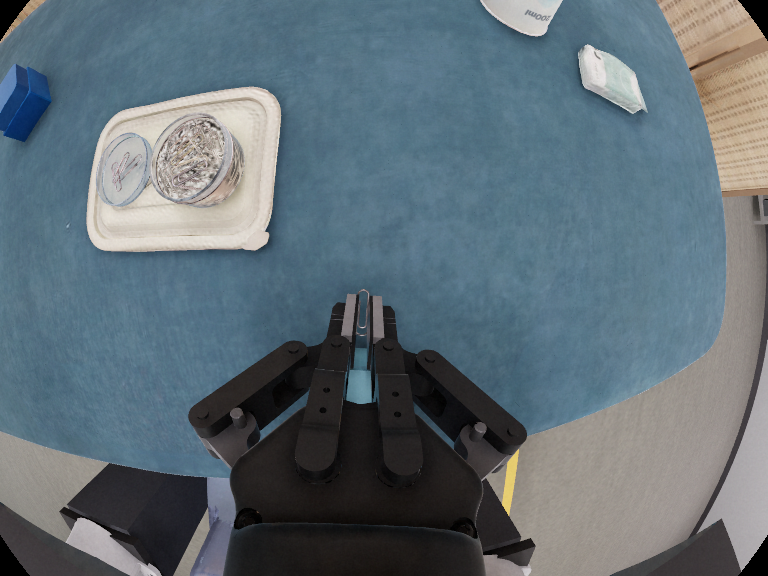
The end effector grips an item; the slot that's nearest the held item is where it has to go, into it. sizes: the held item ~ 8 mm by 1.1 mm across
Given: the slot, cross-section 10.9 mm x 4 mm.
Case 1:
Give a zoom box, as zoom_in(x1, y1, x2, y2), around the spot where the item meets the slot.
zoom_in(300, 270, 410, 380)
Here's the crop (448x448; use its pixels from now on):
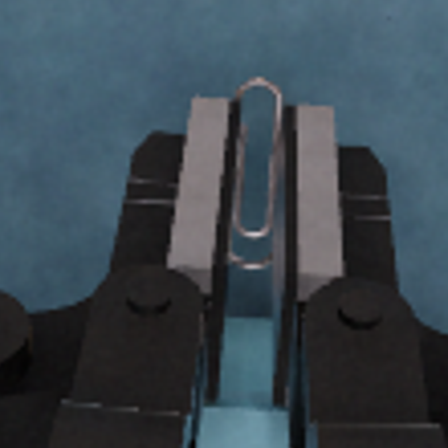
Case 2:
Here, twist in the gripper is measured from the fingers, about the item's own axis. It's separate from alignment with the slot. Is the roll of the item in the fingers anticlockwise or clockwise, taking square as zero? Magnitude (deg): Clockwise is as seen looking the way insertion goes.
Unclear from this view: somewhere between 21° clockwise and 14° anticlockwise. A closer look or another angle would help.
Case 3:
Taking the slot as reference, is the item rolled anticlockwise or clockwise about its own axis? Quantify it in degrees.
Unclear from this view: somewhere between 29° clockwise and 6° anticlockwise. A closer look or another angle would help.
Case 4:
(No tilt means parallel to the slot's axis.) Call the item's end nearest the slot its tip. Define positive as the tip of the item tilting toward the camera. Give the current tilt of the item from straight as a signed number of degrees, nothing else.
-6
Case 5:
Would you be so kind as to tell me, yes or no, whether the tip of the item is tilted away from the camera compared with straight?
Yes
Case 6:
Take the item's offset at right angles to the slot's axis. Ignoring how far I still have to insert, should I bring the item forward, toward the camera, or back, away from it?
I should bring it forward.
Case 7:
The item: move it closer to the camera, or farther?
Closer
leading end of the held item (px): (250, 269)
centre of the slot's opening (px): (242, 395)
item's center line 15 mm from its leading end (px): (256, 170)
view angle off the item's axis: 69°
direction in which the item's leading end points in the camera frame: [-0.08, 0.98, 0.20]
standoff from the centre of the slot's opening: 18.0 mm
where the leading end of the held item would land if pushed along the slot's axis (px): (242, 385)
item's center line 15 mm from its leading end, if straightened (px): (257, 167)
